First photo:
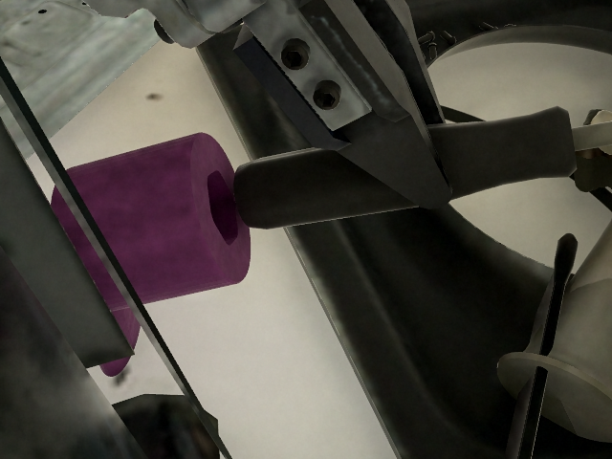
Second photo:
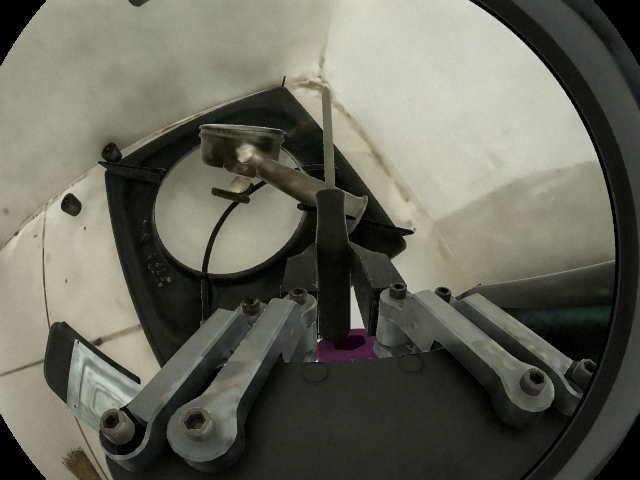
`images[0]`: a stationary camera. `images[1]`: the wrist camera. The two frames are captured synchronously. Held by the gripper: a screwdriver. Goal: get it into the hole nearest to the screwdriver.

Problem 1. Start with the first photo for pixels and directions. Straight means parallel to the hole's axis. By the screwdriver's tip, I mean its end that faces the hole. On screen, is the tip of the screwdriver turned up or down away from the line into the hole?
up
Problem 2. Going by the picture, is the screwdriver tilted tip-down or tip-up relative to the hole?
tip-up
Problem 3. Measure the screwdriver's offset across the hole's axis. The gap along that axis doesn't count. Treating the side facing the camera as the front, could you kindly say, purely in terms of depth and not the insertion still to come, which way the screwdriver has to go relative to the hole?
Toward the front
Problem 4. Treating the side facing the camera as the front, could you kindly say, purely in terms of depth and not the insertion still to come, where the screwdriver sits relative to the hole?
Behind it
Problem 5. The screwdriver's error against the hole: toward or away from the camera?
Away
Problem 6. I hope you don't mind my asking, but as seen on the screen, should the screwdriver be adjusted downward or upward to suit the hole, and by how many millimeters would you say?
Downward, 1 mm
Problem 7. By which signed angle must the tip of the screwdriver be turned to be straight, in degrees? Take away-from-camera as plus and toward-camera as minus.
-7°
